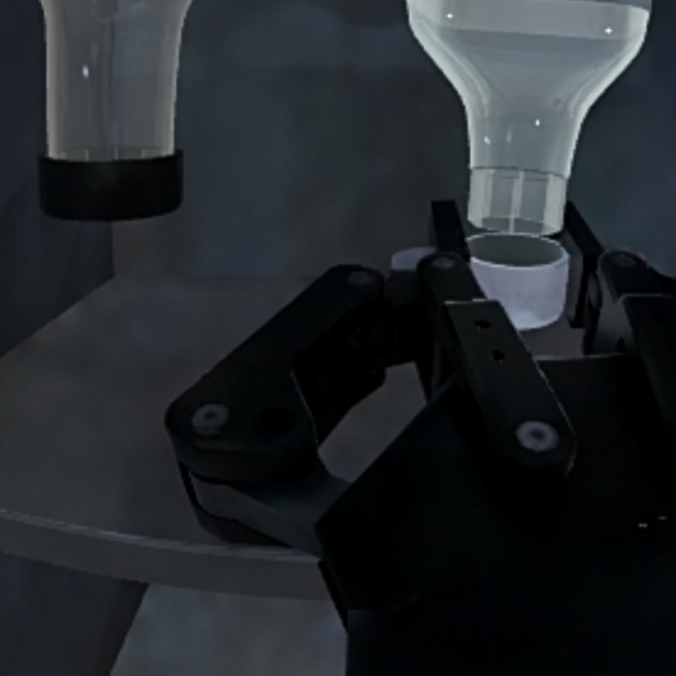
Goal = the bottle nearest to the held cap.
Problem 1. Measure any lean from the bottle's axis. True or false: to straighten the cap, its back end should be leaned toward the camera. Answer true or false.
true

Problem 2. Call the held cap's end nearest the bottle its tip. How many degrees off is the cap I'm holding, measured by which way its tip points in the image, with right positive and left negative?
-2.6°
